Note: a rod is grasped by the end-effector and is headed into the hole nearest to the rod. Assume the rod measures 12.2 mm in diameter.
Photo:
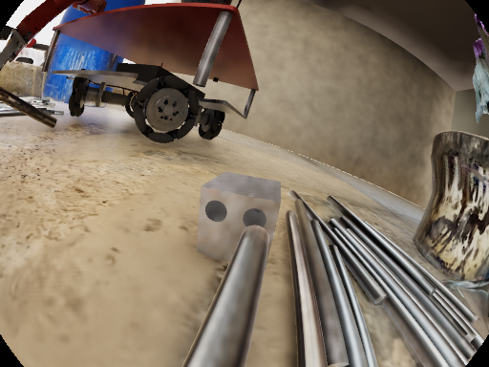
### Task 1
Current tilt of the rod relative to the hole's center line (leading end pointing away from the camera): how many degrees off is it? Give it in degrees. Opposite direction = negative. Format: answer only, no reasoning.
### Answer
-2
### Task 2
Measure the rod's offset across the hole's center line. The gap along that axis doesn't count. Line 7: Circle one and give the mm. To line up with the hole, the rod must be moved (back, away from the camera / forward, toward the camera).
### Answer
Back, away from the camera, 2.3 mm
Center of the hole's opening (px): [254, 219]
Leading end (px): [255, 236]
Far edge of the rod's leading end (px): [252, 247]
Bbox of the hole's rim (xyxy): [242, 208, 266, 230]
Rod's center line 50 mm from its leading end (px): [226, 332]
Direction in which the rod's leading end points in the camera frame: [0.19, -0.24, 0.95]
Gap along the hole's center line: 23.1 mm
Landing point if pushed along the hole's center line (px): [260, 217]
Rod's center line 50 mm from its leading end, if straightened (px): [228, 329]
